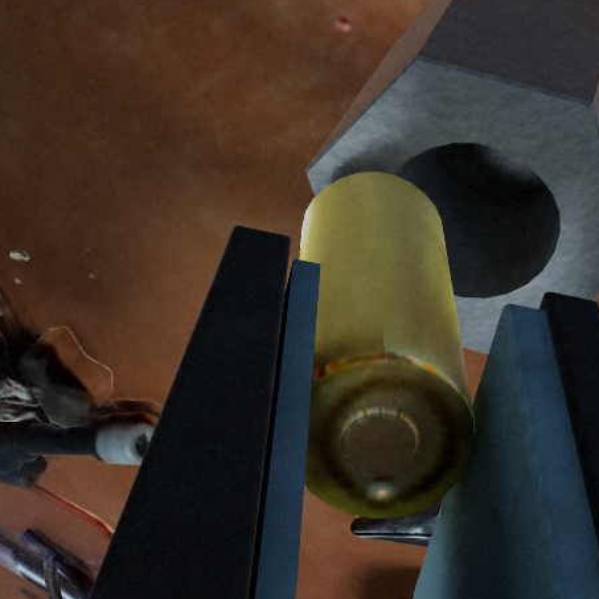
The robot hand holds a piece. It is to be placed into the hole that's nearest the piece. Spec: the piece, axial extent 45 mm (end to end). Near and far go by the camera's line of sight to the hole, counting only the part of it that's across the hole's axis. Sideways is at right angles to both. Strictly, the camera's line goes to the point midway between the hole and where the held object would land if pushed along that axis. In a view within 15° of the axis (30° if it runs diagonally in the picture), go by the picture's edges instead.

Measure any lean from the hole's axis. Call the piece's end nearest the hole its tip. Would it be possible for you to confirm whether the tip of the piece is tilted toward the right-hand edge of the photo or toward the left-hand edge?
It is tilted toward the left-hand edge.
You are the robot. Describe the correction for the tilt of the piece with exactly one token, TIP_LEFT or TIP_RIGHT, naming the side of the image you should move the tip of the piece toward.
TIP_RIGHT
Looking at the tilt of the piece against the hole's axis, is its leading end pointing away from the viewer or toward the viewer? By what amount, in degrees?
away, 11°
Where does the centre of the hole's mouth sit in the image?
[470, 218]
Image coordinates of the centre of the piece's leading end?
[372, 228]
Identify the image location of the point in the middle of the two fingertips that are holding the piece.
[373, 439]
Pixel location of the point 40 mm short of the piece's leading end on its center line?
[378, 409]
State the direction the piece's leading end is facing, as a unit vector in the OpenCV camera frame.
[-0.07, -0.35, 0.93]
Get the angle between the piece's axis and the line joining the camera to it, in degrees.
20°
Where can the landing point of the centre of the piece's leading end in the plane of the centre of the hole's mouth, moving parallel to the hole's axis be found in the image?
[382, 211]
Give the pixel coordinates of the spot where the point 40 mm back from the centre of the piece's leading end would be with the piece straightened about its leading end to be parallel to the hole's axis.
[253, 447]
